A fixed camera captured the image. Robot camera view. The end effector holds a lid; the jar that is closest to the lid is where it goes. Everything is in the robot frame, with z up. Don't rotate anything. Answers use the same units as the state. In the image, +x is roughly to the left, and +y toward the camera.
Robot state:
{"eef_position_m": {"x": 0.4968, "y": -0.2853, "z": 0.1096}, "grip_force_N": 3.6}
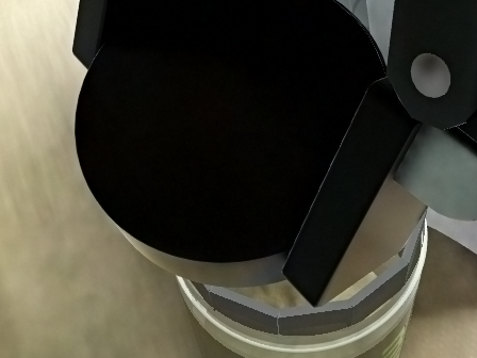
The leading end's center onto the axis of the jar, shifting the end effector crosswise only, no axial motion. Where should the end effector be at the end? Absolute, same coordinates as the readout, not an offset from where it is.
{"x": 0.4889, "y": -0.2782, "z": 0.1096}
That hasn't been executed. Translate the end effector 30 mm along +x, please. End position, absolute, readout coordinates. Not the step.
{"x": 0.5268, "y": -0.2853, "z": 0.1096}
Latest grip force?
3.6 N
